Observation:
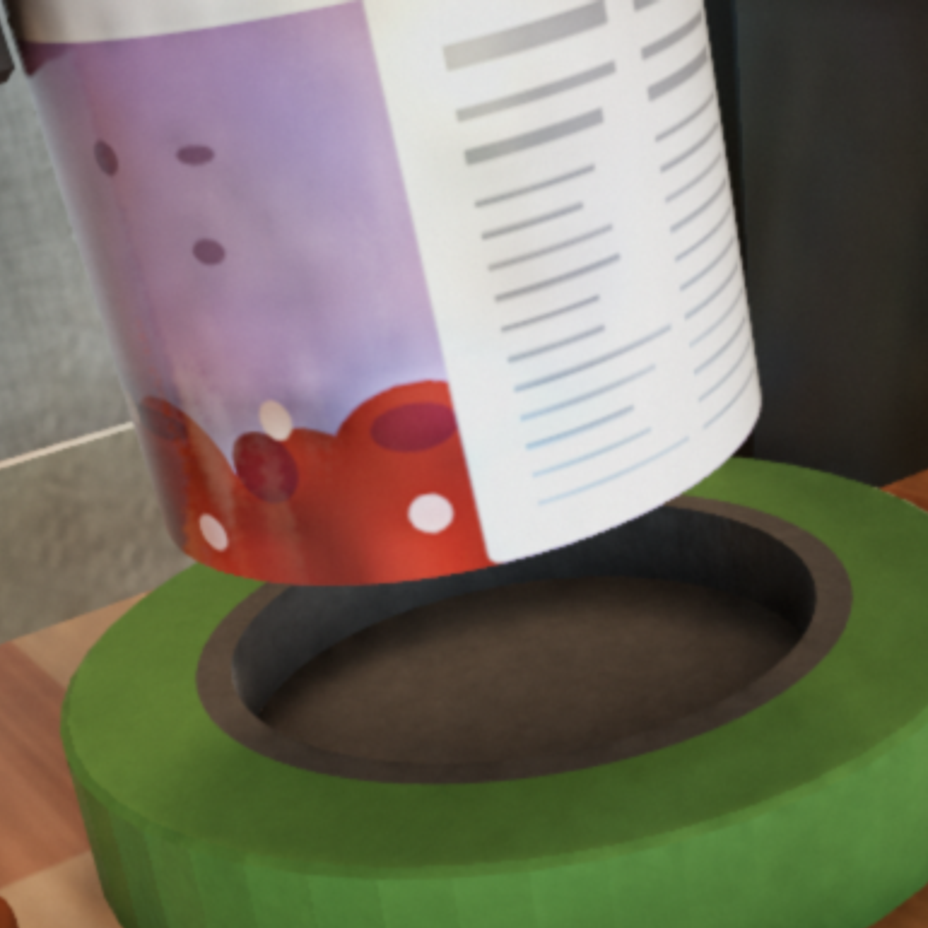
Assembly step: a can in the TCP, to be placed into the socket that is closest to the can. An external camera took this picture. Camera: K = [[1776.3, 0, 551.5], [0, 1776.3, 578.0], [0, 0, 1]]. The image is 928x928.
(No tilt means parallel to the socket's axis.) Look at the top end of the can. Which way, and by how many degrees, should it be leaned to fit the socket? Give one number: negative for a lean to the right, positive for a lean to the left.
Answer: -4°
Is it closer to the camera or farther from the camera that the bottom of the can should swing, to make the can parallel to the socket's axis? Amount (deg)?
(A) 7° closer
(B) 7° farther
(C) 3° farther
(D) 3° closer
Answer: D
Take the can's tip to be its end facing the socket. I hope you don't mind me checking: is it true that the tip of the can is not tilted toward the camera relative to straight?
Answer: Yes
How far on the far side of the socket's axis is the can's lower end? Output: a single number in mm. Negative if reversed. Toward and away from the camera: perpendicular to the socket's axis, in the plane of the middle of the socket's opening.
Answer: -7.3
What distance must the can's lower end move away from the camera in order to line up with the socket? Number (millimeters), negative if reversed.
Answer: 7.3
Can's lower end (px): (460, 441)
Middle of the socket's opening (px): (521, 614)
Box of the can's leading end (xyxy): [163, 329, 761, 587]
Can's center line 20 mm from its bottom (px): (417, 256)
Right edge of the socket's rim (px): (809, 569)
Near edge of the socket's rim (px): (546, 755)
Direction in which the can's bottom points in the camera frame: [0.19, 0.88, 0.44]
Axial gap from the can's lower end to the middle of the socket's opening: 23.9 mm
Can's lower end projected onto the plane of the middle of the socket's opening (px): (493, 647)
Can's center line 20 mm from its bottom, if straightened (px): (430, 251)
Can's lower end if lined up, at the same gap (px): (491, 414)
